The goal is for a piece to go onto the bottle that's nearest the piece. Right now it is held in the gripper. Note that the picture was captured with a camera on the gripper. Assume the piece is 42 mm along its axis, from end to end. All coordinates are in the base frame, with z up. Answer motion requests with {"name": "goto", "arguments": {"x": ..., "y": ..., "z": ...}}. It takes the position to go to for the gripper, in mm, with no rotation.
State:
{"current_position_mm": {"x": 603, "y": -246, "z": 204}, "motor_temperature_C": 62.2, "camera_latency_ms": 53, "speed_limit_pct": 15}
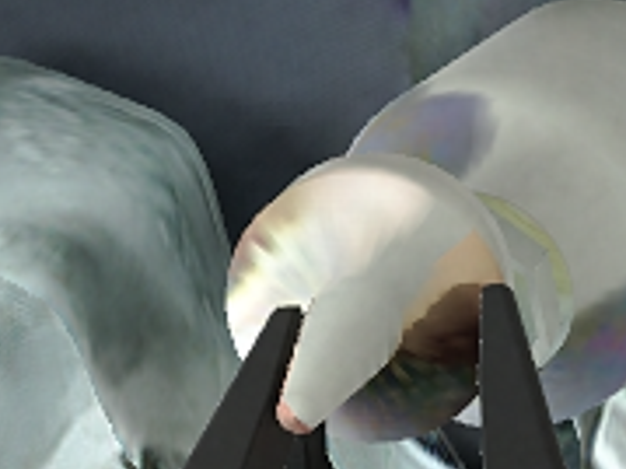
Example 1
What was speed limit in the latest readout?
15%
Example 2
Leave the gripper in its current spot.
{"name": "goto", "arguments": {"x": 603, "y": -246, "z": 204}}
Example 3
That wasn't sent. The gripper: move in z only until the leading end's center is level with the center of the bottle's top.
{"name": "goto", "arguments": {"x": 603, "y": -246, "z": 189}}
